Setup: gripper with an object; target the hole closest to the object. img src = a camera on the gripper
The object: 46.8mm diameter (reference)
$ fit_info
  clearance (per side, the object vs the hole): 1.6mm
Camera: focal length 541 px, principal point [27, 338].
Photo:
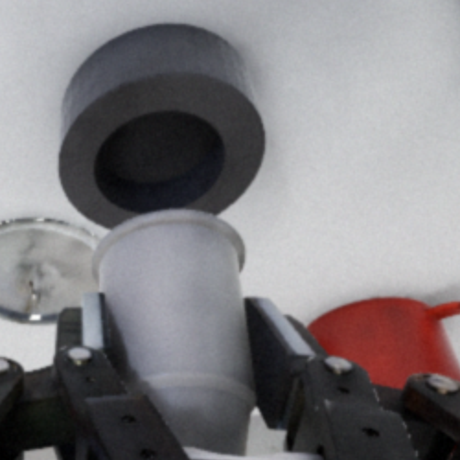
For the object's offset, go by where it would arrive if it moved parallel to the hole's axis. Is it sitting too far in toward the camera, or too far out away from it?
Too far in toward the camera
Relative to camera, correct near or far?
Far
